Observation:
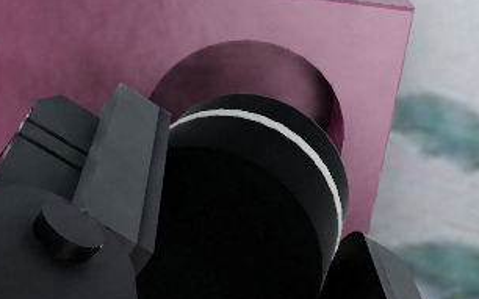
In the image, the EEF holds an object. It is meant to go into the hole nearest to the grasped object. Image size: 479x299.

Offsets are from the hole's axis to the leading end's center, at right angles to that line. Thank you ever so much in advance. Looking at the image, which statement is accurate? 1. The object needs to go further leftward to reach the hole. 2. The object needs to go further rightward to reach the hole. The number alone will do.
1
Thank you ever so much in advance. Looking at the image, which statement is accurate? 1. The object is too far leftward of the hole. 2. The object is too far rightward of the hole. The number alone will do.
2
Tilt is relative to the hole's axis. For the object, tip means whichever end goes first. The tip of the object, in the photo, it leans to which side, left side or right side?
right
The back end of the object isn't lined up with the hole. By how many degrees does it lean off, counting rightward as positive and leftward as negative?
-18.8°
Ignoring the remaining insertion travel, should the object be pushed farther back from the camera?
No.
